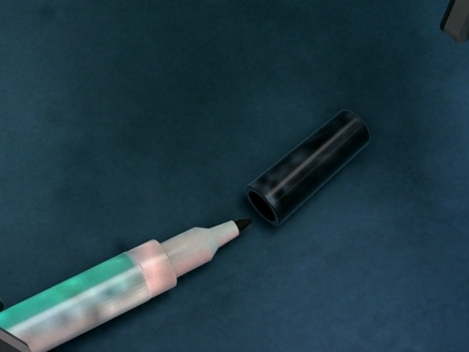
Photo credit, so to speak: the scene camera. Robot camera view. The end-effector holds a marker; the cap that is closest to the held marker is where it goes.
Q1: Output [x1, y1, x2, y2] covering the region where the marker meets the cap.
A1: [140, 160, 280, 300]
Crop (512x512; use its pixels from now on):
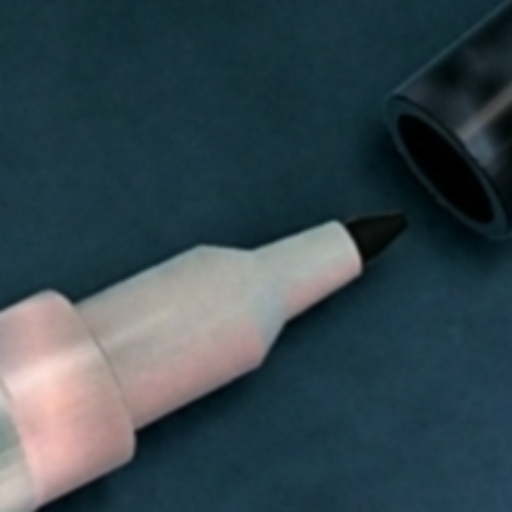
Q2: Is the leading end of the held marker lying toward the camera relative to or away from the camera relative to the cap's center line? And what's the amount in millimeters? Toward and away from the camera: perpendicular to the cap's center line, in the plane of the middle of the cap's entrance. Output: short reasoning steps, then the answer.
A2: Leading end at [403, 219], cap at [445, 169]
Gap along the axis ≈ 5.3 mm
Pushed straight in, it lands at [447, 182]
Its miss has a component of 6.9 px away from the camera
Scale that way ≈ 3.37 px/mm
Offset = 6.9 / 3.37 = 2.0 mm
So: away, 2.0 mm
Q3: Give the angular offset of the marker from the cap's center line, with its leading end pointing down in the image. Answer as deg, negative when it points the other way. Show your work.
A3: Leading end at [403, 219]
30 mm back along its center line: [108, 365]
If it were straight, that would be at [151, 437]
The difference has a component of 82.1 px up in the image
At about 11.62 px/mm, that's 82.1 / 11.62 = 7.1 mm
Its tail end leans asin(7.1 / 30) = 14° that way, so its leading end points down in the image
So: 14
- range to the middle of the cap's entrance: 46.7 cm
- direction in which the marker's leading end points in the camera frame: [0.85, -0.41, 0.33]
